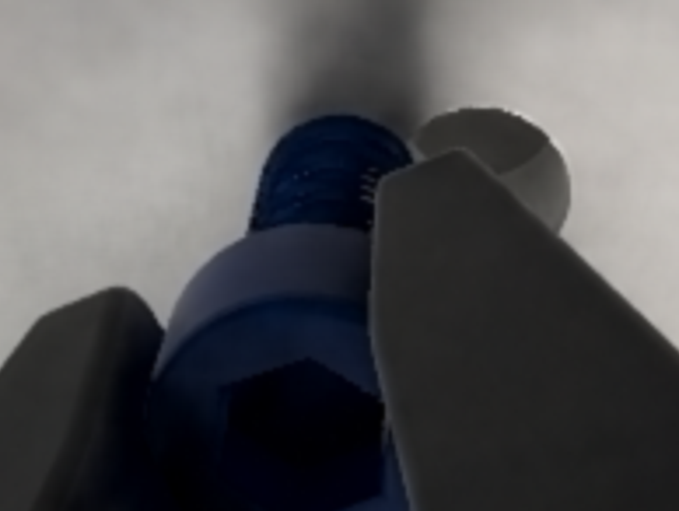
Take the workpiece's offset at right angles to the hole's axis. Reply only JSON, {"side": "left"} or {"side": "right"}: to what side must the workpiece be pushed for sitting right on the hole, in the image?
{"side": "right"}
